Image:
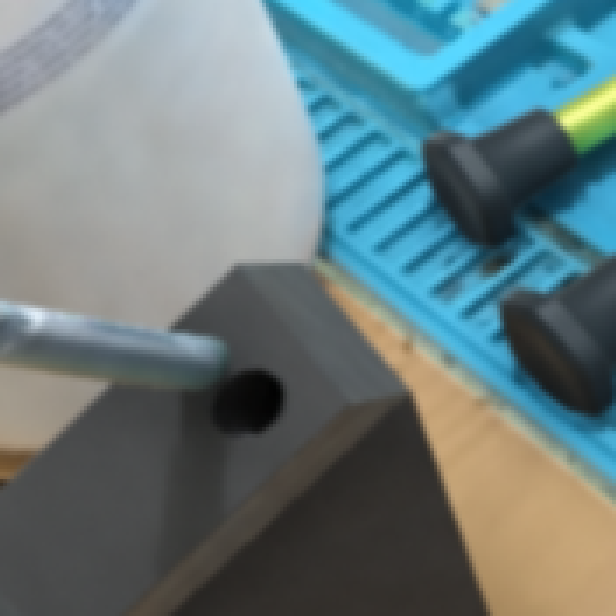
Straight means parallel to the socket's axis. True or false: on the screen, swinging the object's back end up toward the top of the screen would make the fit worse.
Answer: True

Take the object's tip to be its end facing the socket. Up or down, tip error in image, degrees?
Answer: Down 5.5°

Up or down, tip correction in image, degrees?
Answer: Up 5.5°

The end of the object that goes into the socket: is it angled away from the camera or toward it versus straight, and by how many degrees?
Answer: Away from the camera, 1.7°

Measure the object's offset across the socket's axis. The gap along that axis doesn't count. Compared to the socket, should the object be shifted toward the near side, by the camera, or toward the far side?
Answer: Toward the near side, 3 mm.

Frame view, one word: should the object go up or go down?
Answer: down

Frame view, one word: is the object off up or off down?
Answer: up

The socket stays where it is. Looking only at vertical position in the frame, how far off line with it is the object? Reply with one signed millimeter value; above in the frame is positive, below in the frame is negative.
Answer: +4 mm
